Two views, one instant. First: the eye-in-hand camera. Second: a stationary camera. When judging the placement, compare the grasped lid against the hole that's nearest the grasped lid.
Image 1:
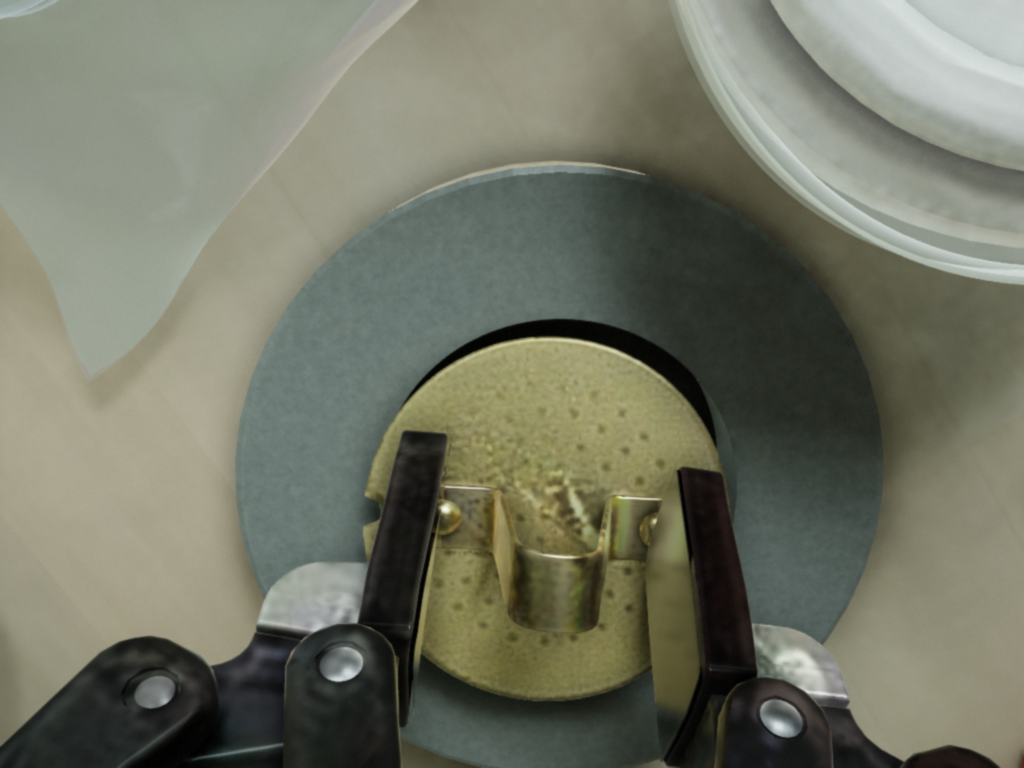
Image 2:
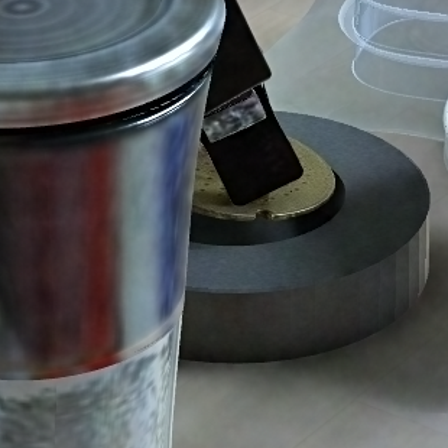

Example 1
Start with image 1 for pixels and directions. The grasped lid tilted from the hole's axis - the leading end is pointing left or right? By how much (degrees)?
3° left

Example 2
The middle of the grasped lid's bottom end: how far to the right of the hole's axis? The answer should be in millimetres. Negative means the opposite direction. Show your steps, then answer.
Leading end at (547, 519), hole at (558, 497)
Gap along the axis ≈ 5.6 mm
Pushed straight in, it lands at (546, 506)
Its miss has a component of 13.3 px left
Scale that way ≈ 6.02 px/mm
Offset = 13.3 / 6.02 = 2.2 mm
Final answer: -2.2

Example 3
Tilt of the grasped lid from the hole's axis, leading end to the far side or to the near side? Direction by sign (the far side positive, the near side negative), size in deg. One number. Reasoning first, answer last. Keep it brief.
If it were straight, the grasped lid would be seen about 23° from end-on
It's seen about 14° from end-on
Its back end leans 23 - 14 = 9° to the near side, so its leading end points to the far side
Final answer: 9

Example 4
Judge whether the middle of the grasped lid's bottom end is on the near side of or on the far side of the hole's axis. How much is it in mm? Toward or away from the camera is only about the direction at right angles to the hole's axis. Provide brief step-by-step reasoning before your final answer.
Image 1: leading end at (547, 519), hole at (558, 497)
Image 2: leading end at (231, 174), hole at (239, 193)
Let g be the gap along the axis, d the offset away from image 1's camera, and s the offset to the right in image 1
s ≈ -2.2 mm
In image 1 it looks 3.2 mm out along the axis: 0.37 g + 0.93 d + 0.02 s = 3.2
In image 2 it looks 5.5 mm out along the axis: 0.88 g - 0.22 d - 0.43 s = 5.5
Solving: g = 5.5 mm, d = 1.3 mm
Final answer: 1.3 mm to the far side

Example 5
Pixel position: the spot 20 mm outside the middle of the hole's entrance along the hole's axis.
(565, 547)

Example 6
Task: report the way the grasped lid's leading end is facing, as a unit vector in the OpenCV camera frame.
[-0.03, -0.09, 1.00]

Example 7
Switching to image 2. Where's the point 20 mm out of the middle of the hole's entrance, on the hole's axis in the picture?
(238, 131)

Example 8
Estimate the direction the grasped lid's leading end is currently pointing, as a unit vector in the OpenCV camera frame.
[-0.14, 0.89, 0.44]

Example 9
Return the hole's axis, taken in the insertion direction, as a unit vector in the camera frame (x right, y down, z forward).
[0.03, 0.88, 0.47]

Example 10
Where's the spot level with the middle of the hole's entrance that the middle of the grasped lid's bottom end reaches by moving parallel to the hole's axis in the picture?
(231, 191)

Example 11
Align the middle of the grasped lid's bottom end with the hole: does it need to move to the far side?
No

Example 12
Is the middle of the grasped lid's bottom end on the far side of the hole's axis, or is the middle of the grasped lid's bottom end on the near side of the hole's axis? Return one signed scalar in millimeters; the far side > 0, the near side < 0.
1.4
